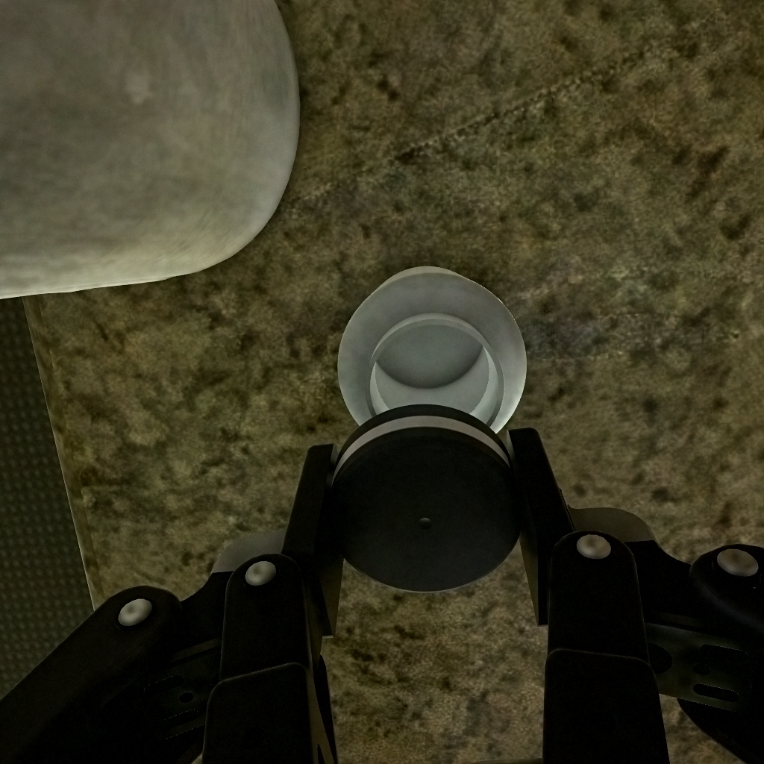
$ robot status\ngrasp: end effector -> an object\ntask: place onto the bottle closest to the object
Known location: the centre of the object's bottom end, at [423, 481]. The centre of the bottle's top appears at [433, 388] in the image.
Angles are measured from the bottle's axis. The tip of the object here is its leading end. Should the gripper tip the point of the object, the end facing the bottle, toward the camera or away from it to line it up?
Away from it
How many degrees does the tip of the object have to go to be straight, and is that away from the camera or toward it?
14°, away from the camera
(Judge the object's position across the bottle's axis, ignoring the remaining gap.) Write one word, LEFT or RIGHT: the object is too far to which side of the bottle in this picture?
LEFT
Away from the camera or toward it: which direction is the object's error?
Away from the camera.
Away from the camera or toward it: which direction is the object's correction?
Toward the camera.
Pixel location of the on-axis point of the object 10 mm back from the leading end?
[424, 509]
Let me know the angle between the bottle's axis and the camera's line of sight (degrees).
13
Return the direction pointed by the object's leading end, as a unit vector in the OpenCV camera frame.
[0.04, -0.44, 0.90]
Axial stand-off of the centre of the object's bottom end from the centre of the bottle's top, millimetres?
Hard to tell when looking along the axis: about 0 to 11 mm. A side view would settle it.
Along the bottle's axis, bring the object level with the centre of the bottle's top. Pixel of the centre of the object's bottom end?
[422, 469]
